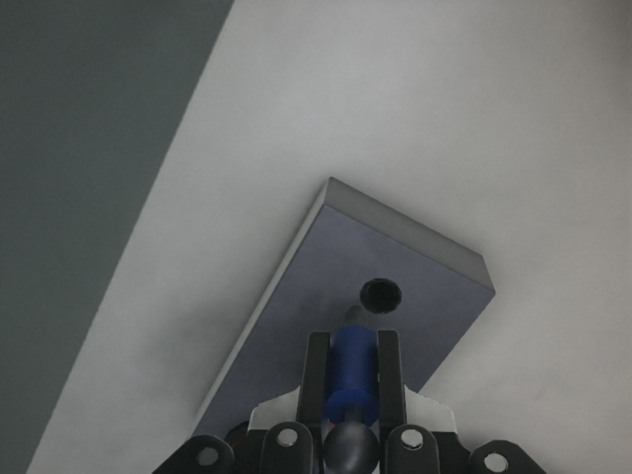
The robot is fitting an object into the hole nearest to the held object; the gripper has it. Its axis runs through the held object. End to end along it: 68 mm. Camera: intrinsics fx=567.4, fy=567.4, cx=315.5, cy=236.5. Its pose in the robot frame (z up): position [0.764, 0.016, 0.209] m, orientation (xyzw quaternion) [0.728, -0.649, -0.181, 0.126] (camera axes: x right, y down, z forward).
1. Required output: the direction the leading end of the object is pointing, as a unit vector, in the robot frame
[0.09, 0.03, -1.00]
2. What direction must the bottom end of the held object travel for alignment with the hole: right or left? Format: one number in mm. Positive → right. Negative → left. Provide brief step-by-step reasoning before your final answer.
Leading end at (355, 310), hole at (380, 296)
Gap along the axis ≈ 7.6 mm
Pushed straight in, it lands at (356, 299)
Its miss has a component of 23.9 px left
Scale that way ≈ 2.76 px/mm
Offset = 23.9 / 2.76 = 8.7 mm
Final answer: 8.7
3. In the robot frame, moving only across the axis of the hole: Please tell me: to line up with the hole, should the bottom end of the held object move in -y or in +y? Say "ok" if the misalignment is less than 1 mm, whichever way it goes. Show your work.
Move right ≈ 8.7 mm, along [0.10, -0.99, 0.00]
Move away from the camera ≈ -1.6 mm, along [-0.99, -0.10, 0.00]
y: 8.7 × -0.99 + -1.6 × -0.1 = -8.5 mm
Final answer: -y
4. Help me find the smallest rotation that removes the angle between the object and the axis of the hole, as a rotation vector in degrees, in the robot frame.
[-2, 5, 0]
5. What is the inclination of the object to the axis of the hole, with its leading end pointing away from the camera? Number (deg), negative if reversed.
-5
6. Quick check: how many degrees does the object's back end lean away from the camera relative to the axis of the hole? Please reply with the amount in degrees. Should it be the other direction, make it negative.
5
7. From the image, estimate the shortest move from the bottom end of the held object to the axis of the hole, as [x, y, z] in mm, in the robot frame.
[2.5, -8.5, 0.0]
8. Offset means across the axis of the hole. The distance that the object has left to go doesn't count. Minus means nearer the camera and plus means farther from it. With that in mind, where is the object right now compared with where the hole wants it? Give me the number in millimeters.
+1.6 mm
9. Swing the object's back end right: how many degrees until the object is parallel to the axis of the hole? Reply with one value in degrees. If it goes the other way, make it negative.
-1
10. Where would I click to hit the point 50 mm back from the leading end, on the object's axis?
(352, 421)
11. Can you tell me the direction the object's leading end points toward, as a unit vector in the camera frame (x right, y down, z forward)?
[0.08, -0.50, 0.86]
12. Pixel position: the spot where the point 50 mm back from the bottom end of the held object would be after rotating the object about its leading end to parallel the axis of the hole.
(349, 408)
